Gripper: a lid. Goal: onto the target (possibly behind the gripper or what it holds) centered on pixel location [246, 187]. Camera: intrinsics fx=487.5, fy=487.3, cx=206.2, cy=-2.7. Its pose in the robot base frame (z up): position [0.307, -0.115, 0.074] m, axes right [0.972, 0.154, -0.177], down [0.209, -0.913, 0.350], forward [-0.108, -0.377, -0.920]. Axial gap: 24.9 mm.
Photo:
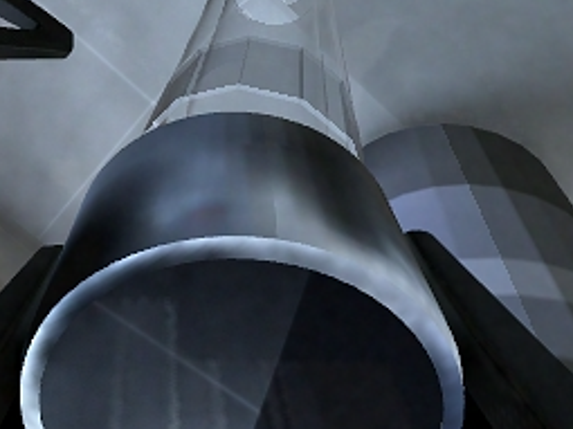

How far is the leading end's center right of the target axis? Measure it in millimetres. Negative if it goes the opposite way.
-0.6
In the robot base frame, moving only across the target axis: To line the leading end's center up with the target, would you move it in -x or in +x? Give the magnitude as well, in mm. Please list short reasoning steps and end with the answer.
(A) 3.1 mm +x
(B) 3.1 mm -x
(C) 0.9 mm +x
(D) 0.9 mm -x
Move right ≈ 0.6 mm, along [1.00, 0.07, 0.00]
Move away from the camera ≈ 4.3 mm, along [0.07, -1.00, 0.00]
x: 0.6 × 1.0 + 4.3 × 0.07 = 0.9 mm
Final answer: C
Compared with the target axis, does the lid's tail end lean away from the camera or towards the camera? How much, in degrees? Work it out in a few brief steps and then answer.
If it were straight, the lid would be seen about 49° from end-on
It's seen about 44° from end-on
Its tail end leans 49 - 44 = 5° towards the camera, so its leading end points away from the camera
Final answer: Towards, 5°
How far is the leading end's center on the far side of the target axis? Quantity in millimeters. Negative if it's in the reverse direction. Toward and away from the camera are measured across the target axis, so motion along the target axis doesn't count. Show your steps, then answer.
Leading end at (234, 255), target at (246, 187)
Gap along the axis ≈ 24.9 mm
Pushed straight on, it lands at (246, 173)
Its miss has a component of 13.3 px towards the camera
Scale that way ≈ 3.12 px/mm
Offset = 13.3 / 3.12 = 4.3 mm
Final answer: -4.3
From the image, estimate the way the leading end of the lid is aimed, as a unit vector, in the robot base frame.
[-0.13, -0.11, -0.99]
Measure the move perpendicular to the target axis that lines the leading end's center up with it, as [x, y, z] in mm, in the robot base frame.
[0.9, -4.2, 0.0]
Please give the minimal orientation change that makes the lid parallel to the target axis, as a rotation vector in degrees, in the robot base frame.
[6, -7, 0]
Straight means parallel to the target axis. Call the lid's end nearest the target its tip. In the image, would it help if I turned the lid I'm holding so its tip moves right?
Yes
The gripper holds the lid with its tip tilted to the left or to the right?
The tip is tilted to the left.
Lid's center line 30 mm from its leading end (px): (238, 414)
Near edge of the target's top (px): (261, 87)
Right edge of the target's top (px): (366, 210)
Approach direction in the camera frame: [0.18, -0.35, 0.92]
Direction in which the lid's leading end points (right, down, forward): [0.04, -0.27, 0.96]
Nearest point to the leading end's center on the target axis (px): (234, 271)
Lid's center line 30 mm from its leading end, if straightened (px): (209, 423)
